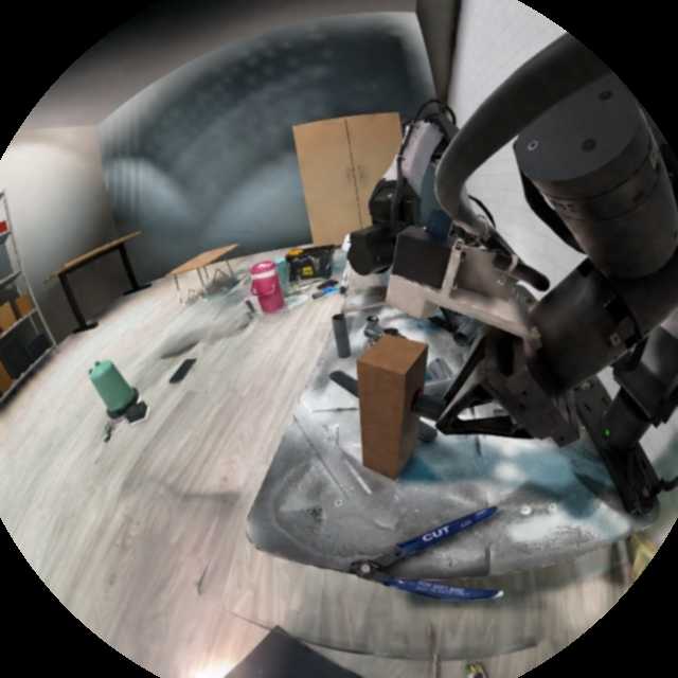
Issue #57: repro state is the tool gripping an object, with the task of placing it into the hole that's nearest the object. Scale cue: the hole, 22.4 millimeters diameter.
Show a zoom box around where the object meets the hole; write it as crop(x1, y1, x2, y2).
crop(340, 360, 450, 470)
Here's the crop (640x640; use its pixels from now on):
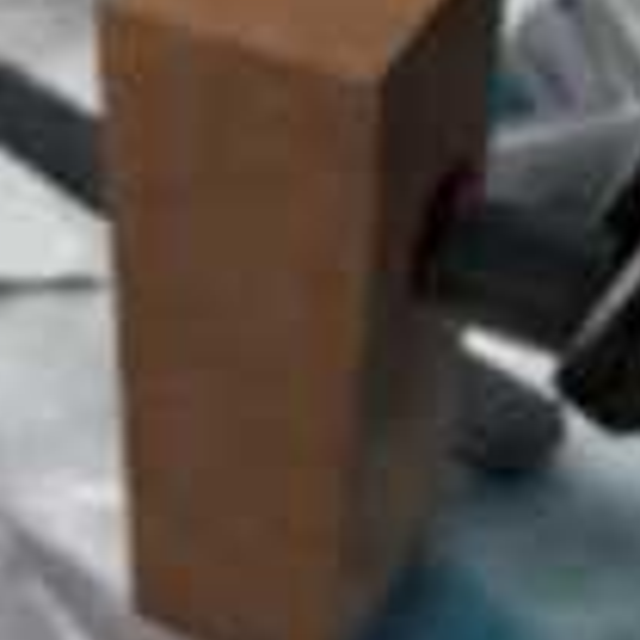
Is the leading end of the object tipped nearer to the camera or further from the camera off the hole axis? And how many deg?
nearer, 4 degrees
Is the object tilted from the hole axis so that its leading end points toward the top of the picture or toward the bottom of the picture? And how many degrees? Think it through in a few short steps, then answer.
Leading end at (442, 251)
20 mm back along its center line: (575, 291)
If it were straight, that would be at (572, 294)
The difference has a component of 3.0 px toward the top of the picture
At about 7.27 px/mm, that's 3.0 / 7.27 = 0.4 mm
Its rear end leans asin(0.4 / 20) = 1° that way, so its leading end points toward the bottom of the picture
Answer: down, 1 degree
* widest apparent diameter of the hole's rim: 160 px
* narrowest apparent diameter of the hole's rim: 39 px
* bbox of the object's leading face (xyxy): [417, 186, 465, 315]
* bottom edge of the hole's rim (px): (414, 301)
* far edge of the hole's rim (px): (458, 232)
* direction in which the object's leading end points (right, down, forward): [-0.84, -0.22, 0.50]
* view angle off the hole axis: 76 degrees
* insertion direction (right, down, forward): [-0.80, -0.22, 0.56]
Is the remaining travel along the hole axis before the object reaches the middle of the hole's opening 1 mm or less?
yes
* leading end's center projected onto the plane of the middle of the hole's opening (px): (437, 249)
